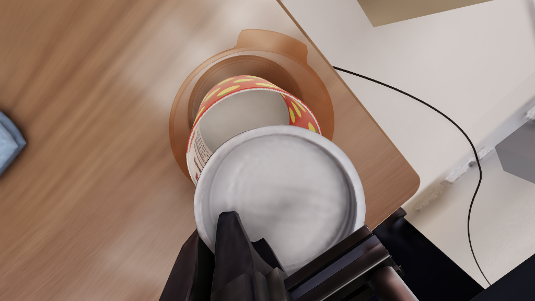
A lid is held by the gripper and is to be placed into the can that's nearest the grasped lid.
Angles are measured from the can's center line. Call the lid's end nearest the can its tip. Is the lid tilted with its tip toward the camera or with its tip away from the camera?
It's tilted 19° with its tip away from the camera.

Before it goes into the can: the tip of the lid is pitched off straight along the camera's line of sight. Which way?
Away from the lens

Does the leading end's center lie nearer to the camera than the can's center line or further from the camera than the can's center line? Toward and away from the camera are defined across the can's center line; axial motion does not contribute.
further

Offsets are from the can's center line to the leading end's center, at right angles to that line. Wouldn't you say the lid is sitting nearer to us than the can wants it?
No

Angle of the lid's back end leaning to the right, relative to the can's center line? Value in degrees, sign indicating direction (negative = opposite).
-6

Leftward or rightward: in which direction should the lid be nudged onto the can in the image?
Leftward

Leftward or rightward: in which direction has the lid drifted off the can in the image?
Rightward

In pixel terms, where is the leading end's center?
(277, 201)

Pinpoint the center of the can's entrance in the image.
(258, 157)

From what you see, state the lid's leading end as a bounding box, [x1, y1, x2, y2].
[209, 133, 347, 265]

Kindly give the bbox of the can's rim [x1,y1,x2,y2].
[189, 90, 321, 211]

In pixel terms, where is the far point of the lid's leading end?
(299, 262)

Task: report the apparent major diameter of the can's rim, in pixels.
134 px

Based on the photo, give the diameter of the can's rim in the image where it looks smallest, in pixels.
120 px

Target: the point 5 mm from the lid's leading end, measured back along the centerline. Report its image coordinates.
(278, 206)

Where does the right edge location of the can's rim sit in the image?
(320, 133)

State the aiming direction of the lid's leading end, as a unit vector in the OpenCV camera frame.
[0.01, -0.14, 0.99]
